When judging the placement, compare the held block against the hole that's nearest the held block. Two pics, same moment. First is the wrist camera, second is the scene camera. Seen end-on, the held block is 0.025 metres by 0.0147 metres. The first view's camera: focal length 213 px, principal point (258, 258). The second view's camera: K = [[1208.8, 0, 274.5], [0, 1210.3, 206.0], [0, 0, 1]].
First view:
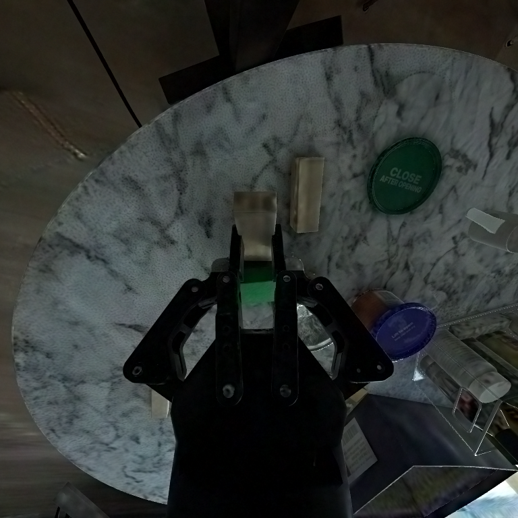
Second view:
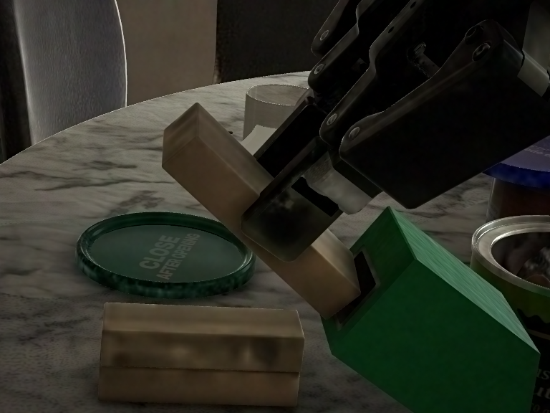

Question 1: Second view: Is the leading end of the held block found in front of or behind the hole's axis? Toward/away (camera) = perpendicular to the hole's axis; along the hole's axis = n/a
behind
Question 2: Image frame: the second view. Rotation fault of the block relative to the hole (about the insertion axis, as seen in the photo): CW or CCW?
CW
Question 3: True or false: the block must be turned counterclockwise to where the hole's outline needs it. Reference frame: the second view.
True
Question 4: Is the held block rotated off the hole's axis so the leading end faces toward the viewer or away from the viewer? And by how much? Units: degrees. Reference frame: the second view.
away, 6.7 degrees
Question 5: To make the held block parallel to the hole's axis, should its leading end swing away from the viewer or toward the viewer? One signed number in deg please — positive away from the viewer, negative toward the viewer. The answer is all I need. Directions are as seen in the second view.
-6.7
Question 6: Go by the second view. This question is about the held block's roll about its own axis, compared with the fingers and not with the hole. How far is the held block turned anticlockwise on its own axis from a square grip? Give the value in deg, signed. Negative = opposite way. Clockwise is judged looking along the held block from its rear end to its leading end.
-1.4
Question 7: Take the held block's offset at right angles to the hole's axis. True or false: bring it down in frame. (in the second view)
False
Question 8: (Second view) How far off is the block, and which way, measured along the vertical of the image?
2 mm toward the bottom
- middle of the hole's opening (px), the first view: (255, 257)
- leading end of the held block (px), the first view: (258, 253)
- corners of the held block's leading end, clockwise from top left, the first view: (244, 246), (271, 246), (272, 261), (243, 261)
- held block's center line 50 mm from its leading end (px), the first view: (256, 224)
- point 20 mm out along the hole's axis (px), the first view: (256, 245)
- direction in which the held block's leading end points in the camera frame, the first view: [0.02, 0.38, 0.93]
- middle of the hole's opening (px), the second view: (351, 286)
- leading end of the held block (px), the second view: (340, 286)
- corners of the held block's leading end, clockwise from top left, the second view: (319, 278), (353, 252), (362, 294), (326, 321)
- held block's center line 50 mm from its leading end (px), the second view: (236, 187)
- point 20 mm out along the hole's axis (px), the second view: (304, 251)
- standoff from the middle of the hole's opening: 2 mm
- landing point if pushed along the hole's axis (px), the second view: (344, 289)
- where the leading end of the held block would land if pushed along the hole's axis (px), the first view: (258, 254)
